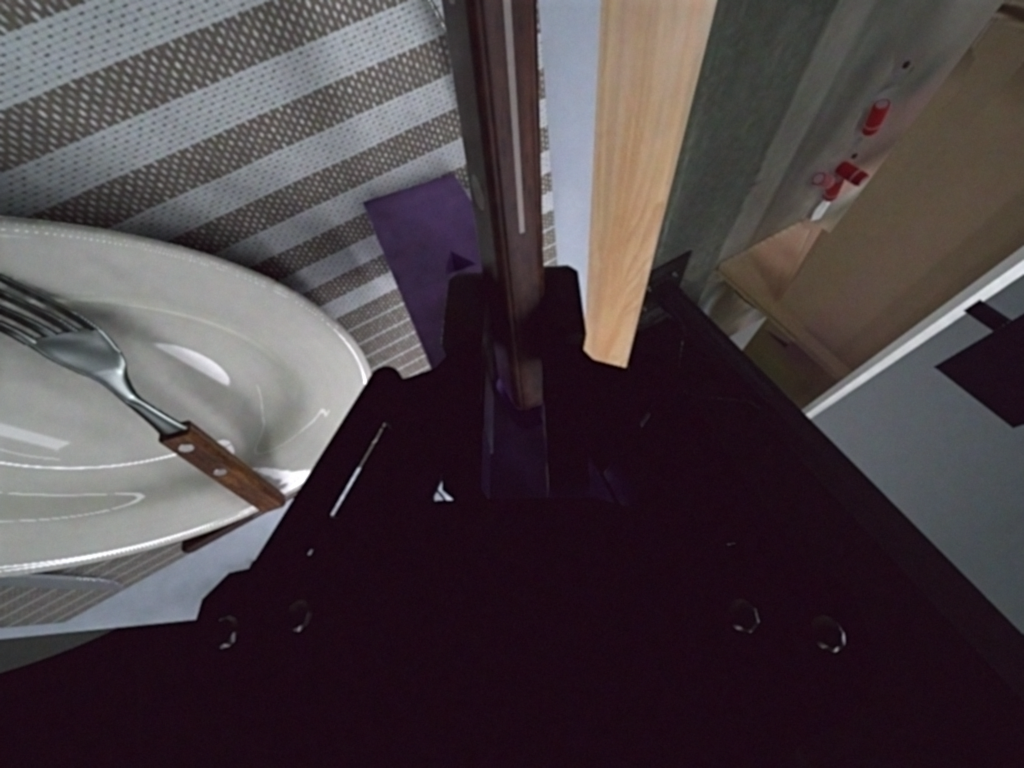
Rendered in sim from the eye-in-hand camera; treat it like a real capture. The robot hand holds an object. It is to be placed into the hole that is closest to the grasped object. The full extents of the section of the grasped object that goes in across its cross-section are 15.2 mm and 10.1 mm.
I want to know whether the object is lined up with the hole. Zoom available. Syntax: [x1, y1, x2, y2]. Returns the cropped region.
[400, 290, 660, 550]
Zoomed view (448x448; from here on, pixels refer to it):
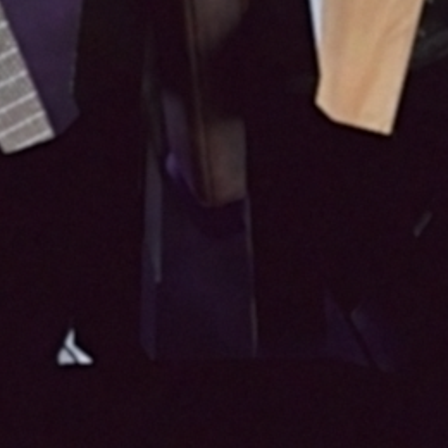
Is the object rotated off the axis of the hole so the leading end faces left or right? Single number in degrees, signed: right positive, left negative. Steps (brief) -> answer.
Leading end at [211, 176]
30 mm back along its center line: [199, 42]
If it were straight, that would be at [206, 67]
The difference has a component of 6.1 px left
At about 7.6 px/mm, that's 6.1 / 7.6 = 0.8 mm
Its rear end leans asin(0.8 / 30) = 2° that way, so its leading end points right
Final answer: 2
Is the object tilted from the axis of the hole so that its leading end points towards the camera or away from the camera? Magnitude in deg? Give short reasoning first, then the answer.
If it were straight, the object would be seen about 28° from end-on
It's seen about 37° from end-on
Its rear end leans 37 - 28 = 9° away from the camera, so its leading end points towards the camera
Final answer: Towards, 9°
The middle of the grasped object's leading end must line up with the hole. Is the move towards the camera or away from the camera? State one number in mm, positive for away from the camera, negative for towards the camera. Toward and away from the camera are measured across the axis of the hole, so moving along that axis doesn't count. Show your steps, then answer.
Leading end at [211, 176], hole at [221, 181]
Gap along the axis ≈ 2.5 mm
Pushed straight in, it lands at [211, 183]
Its miss has a component of 1.7 px towards the camera
Scale that way ≈ 5.16 px/mm
Offset = 1.7 / 5.16 = 0.3 mm
Final answer: 0.3
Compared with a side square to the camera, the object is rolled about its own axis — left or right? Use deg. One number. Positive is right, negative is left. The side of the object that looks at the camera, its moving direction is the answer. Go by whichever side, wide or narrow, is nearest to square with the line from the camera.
21
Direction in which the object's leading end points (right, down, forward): [0.07, 0.61, 0.79]
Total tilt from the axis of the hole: 9°
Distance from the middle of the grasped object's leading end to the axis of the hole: 1.6 mm
